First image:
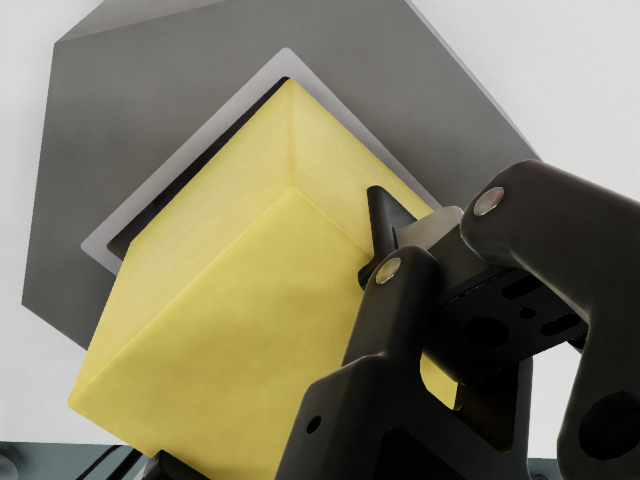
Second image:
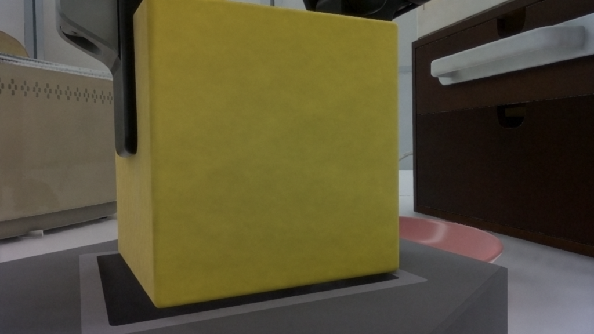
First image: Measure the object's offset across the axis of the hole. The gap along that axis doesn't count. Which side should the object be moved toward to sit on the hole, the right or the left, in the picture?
left

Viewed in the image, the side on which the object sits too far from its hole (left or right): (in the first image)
Right

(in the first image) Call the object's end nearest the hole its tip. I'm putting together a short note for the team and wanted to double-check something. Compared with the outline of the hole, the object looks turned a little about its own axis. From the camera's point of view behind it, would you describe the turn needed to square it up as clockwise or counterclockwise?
Clockwise

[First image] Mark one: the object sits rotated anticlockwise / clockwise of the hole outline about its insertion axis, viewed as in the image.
anticlockwise

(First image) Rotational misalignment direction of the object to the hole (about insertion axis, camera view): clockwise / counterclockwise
counterclockwise

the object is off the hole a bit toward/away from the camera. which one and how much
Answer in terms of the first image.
toward, 3 mm

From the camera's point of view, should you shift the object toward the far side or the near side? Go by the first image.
The far side

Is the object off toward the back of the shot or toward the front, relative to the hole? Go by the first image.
Toward the front
